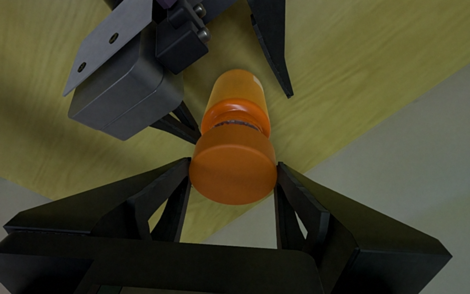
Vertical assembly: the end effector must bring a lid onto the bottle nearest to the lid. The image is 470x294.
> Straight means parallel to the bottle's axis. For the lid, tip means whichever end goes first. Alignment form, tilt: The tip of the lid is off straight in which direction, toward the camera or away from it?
The tip is off straight by 5° toward the camera.

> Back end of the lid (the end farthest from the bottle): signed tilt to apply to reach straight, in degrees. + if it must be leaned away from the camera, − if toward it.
-5°

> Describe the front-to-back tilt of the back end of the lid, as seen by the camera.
Leaning away from the camera
